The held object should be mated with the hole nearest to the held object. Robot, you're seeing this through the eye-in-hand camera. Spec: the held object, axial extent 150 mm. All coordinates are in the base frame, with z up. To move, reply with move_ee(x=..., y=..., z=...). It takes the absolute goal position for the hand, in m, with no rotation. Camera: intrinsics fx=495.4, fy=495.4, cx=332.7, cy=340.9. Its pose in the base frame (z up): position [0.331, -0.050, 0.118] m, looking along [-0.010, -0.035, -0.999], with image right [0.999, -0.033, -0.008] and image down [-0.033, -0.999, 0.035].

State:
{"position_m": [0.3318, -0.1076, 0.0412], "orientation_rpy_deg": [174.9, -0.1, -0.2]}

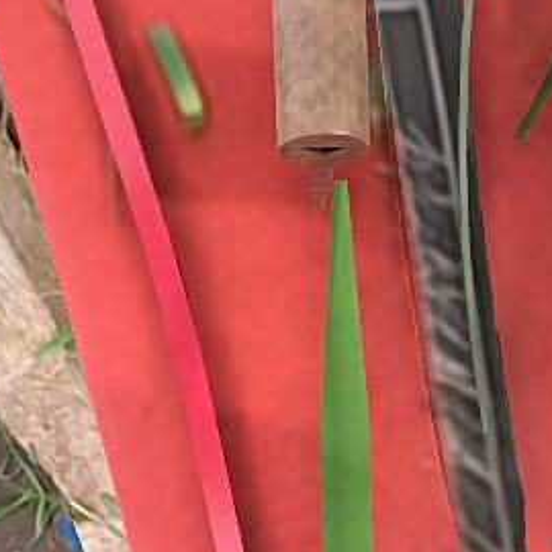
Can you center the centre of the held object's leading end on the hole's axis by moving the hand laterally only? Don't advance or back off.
move_ee(x=0.3294, y=-0.1076, z=0.0372)
